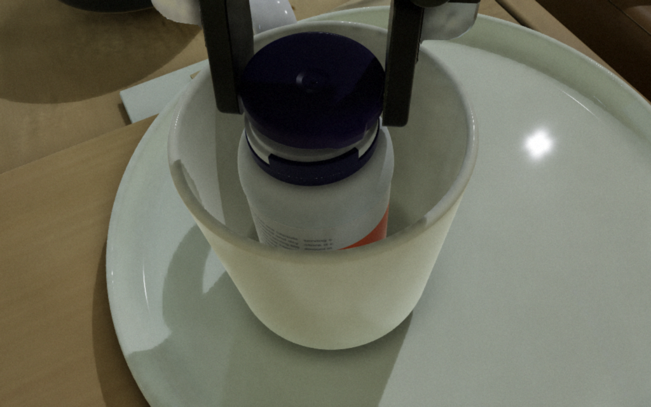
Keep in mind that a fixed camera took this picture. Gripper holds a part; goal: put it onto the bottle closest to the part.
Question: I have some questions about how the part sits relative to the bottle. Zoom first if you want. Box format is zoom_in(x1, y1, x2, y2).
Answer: zoom_in(180, 0, 420, 240)
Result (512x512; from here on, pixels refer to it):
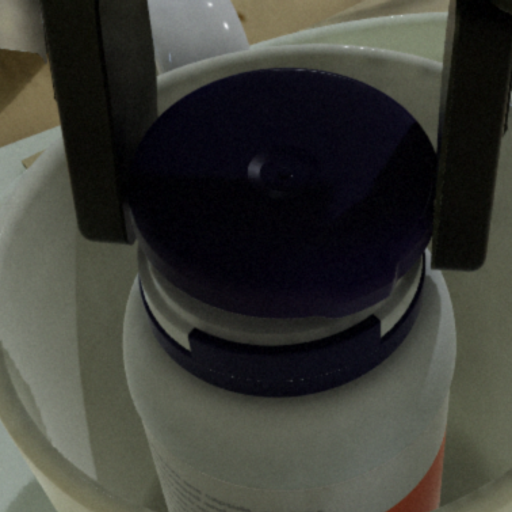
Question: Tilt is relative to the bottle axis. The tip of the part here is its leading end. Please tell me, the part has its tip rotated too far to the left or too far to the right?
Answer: Too far to the left.
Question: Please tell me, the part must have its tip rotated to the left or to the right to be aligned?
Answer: To the right.
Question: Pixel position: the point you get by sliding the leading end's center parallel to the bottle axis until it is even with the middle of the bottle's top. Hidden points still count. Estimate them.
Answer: [290, 239]
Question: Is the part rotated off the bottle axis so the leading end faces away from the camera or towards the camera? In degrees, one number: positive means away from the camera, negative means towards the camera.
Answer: 1
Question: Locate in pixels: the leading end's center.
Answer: [287, 201]
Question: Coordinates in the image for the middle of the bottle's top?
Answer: [278, 228]
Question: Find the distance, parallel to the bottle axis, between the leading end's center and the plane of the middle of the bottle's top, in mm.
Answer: 7 mm
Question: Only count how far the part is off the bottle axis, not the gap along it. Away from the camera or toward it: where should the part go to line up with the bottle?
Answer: Away from it
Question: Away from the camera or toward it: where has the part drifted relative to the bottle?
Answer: Toward it
